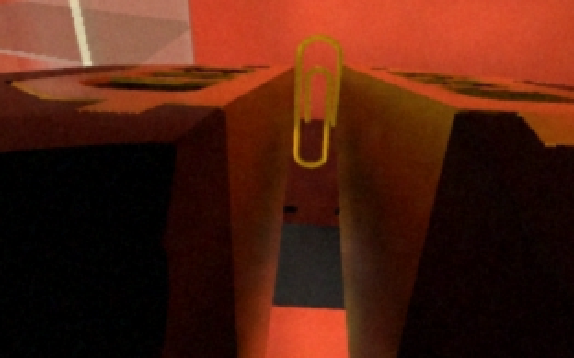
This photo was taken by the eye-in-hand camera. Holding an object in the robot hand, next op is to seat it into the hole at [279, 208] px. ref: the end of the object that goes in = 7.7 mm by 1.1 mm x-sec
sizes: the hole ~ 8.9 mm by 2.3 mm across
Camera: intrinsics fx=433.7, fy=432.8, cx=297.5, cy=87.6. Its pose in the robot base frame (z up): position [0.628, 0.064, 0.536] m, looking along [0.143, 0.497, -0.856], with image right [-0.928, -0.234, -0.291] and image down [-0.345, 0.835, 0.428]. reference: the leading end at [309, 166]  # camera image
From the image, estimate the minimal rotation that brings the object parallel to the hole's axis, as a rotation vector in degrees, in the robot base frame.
[9, 2, 3]

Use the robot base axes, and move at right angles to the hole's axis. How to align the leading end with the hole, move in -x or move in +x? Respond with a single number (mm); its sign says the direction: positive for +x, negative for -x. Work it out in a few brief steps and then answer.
Move right ≈ -7.1 mm, along [-0.93, -0.22, -0.29]
Move away from the camera ≈ -2.0 mm, along [0.28, 0.07, -0.96]
x: -7.1 × -0.93 + -2.0 × 0.28 = 6.0 mm
Answer: 6.0

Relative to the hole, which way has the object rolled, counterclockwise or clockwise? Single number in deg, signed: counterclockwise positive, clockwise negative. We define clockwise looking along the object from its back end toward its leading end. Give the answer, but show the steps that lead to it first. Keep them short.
Across its leading end, its midline runs from [297, 165] to [322, 167]
Matched to the hole, that would run from [297, 166] to [322, 167]
So it's rolled about 1° clockwise
Answer: -1

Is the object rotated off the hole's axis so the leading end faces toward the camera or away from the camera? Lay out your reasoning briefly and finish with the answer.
If it were straight, the object would be seen about 53° from end-on
It's seen about 43° from end-on
Its back end leans 53 - 43 = 10° toward the camera, so its leading end points away from the camera
Answer: Away

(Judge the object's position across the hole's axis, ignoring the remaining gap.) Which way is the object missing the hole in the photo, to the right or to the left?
It's missing it to the right.

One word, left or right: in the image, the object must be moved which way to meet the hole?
left

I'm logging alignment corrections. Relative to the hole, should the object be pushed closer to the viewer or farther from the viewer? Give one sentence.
It should be pushed closer to the viewer.

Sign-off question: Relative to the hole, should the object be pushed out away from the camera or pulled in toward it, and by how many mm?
In toward the camera, 2.0 mm

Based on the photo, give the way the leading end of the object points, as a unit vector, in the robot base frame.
[-0.18, 0.97, -0.16]

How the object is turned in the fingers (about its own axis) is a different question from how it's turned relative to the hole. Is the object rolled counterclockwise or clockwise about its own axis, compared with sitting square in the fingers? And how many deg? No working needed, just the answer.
2 degrees clockwise

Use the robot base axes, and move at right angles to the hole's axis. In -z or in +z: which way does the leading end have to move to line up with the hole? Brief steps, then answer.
Move right ≈ -7.1 mm, along [-0.93, -0.22, -0.29]
Move away from the camera ≈ -2.0 mm, along [0.28, 0.07, -0.96]
z: -7.1 × -0.29 + -2.0 × -0.96 = 4.0 mm
Answer: +z

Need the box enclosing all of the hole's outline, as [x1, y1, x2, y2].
[260, 204, 297, 212]

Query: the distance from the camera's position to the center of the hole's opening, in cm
10.7 cm

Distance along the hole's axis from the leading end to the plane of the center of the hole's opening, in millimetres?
10.9 mm

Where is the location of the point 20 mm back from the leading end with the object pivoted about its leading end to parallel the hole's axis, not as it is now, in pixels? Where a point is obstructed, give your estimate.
[312, 89]

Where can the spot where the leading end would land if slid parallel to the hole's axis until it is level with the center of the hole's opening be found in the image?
[308, 203]

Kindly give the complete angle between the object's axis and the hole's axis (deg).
10
